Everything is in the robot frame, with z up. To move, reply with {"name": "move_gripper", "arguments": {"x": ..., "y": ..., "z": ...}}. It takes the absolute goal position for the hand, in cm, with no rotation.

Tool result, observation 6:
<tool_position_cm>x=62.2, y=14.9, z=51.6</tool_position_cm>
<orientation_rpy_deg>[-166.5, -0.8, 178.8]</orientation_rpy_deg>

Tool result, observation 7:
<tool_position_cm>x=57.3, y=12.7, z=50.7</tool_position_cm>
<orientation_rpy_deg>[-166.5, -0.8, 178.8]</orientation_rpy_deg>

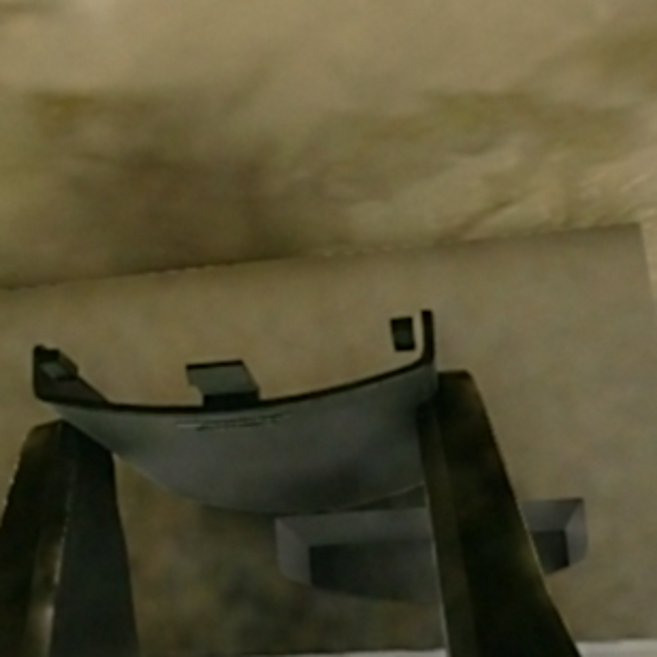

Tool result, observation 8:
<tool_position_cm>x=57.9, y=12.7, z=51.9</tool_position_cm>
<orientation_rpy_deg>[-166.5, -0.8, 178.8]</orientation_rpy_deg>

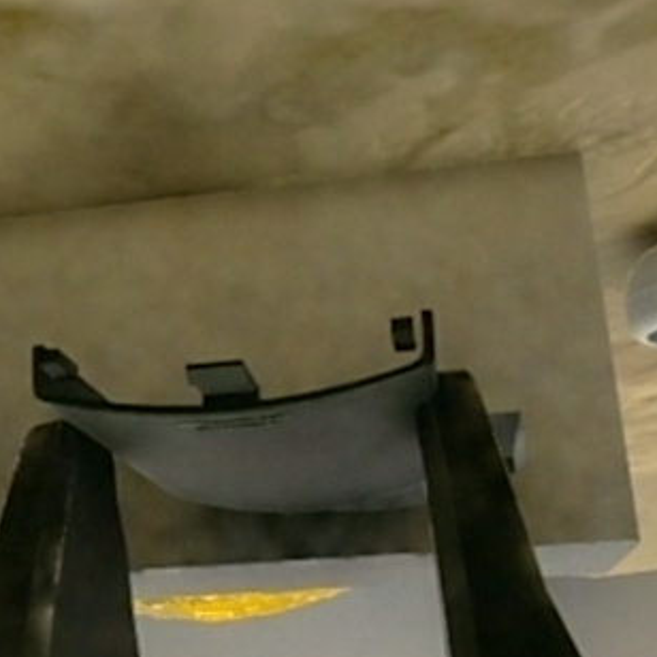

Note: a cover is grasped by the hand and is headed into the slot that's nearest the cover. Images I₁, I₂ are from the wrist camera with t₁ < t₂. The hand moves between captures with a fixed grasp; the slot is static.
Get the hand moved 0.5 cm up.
{"name": "move_gripper", "arguments": {"x": 57.9, "y": 12.7, "z": 52.4}}
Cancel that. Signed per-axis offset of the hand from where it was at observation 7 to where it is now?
x=0.6, y=0.0, z=1.2
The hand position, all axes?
x=57.9, y=12.7, z=51.9
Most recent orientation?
[-166.5, -0.8, 178.8]
